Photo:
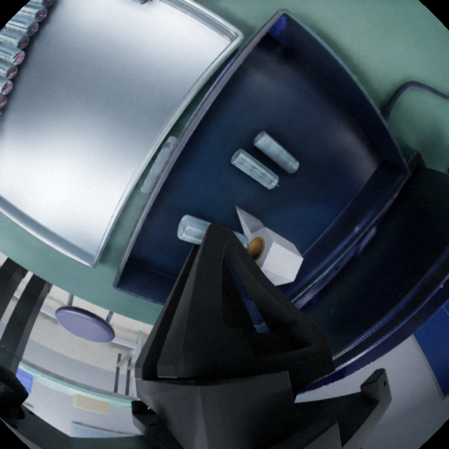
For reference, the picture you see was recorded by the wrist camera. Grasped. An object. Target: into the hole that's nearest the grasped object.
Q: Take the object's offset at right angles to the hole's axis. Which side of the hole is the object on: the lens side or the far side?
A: the far side

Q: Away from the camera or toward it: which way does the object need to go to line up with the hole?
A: toward

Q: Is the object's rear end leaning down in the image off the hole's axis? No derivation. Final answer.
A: yes

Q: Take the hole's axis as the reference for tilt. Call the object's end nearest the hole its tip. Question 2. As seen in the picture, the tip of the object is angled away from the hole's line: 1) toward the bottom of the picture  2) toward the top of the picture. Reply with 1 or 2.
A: 2

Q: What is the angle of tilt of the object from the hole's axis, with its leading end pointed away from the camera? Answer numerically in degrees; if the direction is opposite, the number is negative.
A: 4

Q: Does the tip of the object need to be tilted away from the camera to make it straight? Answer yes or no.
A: no

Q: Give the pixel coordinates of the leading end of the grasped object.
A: [247, 247]

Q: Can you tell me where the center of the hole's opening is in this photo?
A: [254, 250]

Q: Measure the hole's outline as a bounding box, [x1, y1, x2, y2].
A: [246, 239, 262, 261]

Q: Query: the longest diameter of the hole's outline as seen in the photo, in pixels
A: 24

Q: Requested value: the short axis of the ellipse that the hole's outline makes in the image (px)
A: 14

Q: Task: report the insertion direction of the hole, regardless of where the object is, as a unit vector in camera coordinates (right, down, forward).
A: [0.80, 0.43, 0.42]

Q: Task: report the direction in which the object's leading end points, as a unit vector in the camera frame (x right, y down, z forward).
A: [0.82, 0.30, 0.48]

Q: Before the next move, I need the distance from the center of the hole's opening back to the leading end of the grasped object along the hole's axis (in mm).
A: 4.5

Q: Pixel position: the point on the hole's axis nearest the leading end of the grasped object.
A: [249, 247]

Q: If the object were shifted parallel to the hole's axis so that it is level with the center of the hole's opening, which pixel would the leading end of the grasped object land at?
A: [252, 249]

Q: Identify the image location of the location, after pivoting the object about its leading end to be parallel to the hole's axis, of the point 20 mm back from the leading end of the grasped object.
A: [221, 234]

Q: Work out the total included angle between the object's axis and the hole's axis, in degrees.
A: 8
